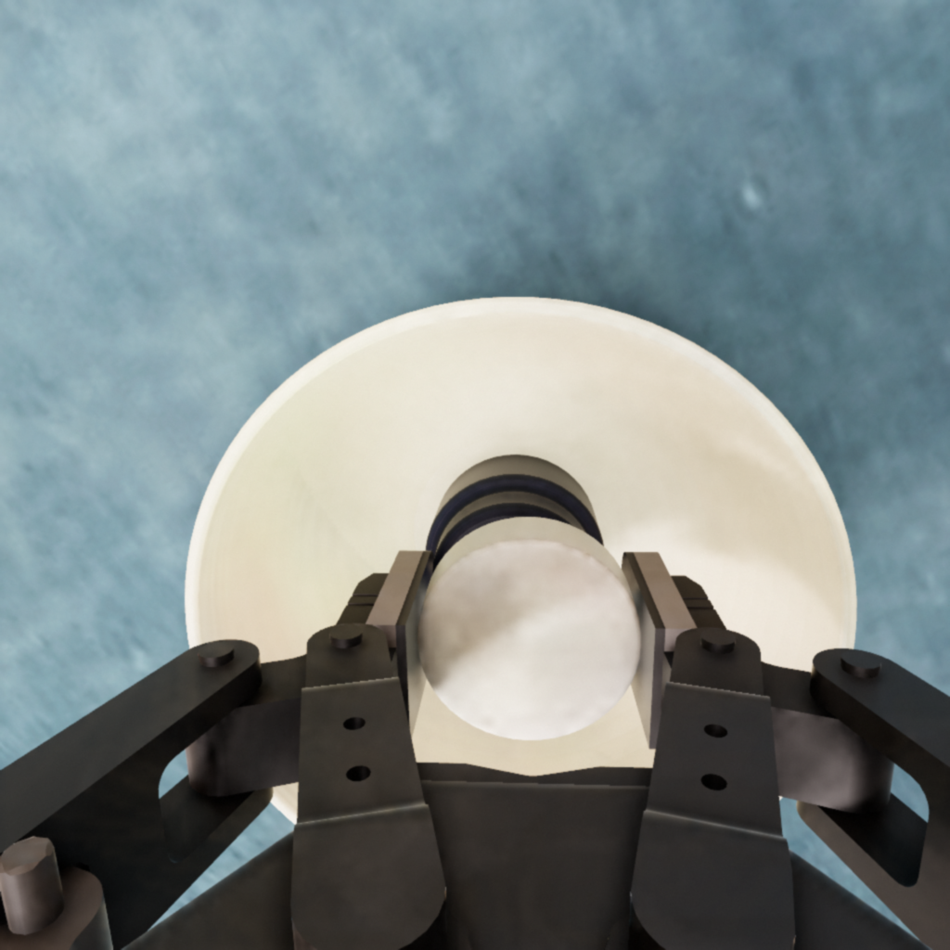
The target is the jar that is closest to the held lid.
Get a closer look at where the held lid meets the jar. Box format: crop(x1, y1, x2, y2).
crop(320, 470, 640, 790)
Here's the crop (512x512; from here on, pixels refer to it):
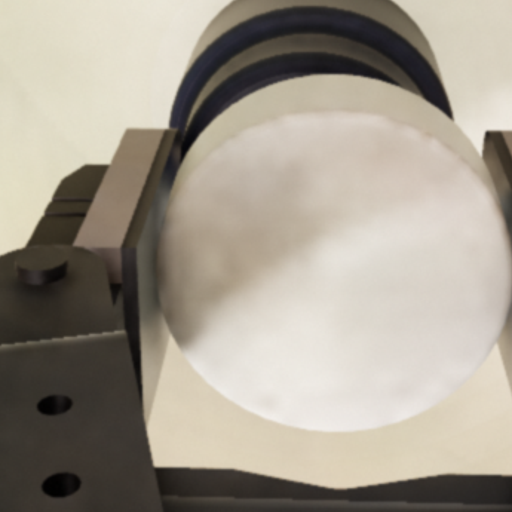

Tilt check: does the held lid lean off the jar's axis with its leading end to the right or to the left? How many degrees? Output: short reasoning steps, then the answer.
Leading end at (332, 228)
10 mm back along its center line: (333, 268)
If it were straight, that would be at (332, 268)
The difference has a component of 0.4 px to the right
At about 8.86 px/mm, that's 0.4 / 8.86 = 0.0 mm
Its back end leans asin(0.0 / 10) = 0° that way
=> 0°

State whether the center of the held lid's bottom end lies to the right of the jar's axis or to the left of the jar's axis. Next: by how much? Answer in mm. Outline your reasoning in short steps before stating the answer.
Leading end at (332, 228), jar at (309, 183)
Gap along the axis ≈ 9.8 mm
Pushed straight on, it lands at (332, 194)
Its miss has a component of 22.5 px to the right
Scale that way ≈ 7.78 px/mm
Offset = 22.5 / 7.78 = 2.9 mm
=> Right, 2.9 mm

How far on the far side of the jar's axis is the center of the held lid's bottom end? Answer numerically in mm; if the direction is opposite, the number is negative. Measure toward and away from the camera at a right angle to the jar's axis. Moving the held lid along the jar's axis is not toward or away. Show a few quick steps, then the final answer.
Leading end at (332, 228), jar at (309, 183)
Gap along the axis ≈ 9.8 mm
Pushed straight on, it lands at (332, 194)
Its miss has a component of 10.2 px further from the camera
Scale that way ≈ 7.14 px/mm
Offset = 10.2 / 7.14 = 1.4 mm
=> +1.4

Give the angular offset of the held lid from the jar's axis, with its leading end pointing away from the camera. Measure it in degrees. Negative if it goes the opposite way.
0
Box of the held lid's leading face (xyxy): [168, 73, 499, 373]
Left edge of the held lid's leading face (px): (167, 226)
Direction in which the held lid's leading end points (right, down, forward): [0.06, -0.27, 0.96]
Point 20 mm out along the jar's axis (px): (307, 257)
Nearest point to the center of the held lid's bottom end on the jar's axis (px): (308, 217)
